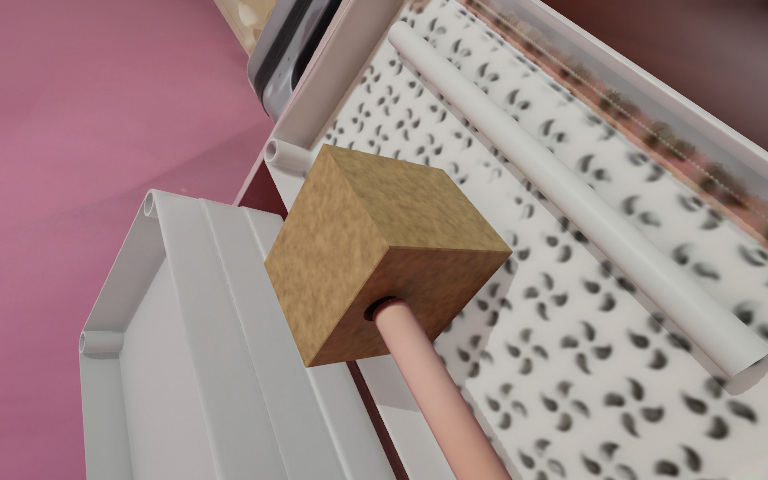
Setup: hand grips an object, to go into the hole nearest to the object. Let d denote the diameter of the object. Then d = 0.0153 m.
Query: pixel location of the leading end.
[389, 310]
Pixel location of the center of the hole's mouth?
[381, 308]
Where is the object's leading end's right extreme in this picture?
[406, 301]
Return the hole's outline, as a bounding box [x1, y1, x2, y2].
[363, 295, 399, 321]
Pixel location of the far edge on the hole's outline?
[385, 316]
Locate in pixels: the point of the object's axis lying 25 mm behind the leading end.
[418, 361]
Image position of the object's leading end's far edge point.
[394, 318]
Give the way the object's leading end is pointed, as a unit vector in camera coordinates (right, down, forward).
[-0.42, -0.67, 0.62]
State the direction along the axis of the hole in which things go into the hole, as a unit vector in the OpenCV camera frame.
[-0.44, -0.70, 0.56]
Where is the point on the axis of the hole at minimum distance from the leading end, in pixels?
[384, 313]
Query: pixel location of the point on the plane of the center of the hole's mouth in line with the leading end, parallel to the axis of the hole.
[386, 305]
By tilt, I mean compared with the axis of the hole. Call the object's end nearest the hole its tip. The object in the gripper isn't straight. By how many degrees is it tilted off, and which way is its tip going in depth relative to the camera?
4°, tip away from the camera
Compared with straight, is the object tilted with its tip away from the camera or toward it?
It's tilted with its tip away from the camera.
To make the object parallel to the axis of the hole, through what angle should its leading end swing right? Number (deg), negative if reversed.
-1
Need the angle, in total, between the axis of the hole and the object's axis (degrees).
4
